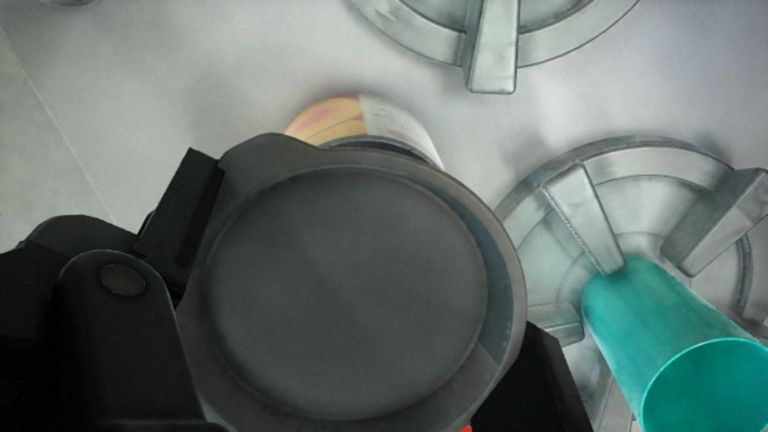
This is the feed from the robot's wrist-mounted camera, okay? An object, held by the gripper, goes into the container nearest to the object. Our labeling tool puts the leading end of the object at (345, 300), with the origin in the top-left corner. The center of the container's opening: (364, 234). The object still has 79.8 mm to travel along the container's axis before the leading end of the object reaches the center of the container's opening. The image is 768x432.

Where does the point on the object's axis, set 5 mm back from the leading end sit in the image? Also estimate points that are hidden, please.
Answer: (346, 314)
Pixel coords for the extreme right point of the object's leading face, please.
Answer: (492, 282)
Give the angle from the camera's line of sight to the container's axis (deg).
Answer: 24
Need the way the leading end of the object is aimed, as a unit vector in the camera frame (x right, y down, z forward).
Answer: [-0.08, -0.38, 0.92]
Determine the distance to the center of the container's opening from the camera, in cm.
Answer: 21.5 cm
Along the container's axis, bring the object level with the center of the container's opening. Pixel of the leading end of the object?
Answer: (334, 168)
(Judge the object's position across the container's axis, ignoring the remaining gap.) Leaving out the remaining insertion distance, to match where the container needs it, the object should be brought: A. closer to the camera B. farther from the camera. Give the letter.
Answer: B
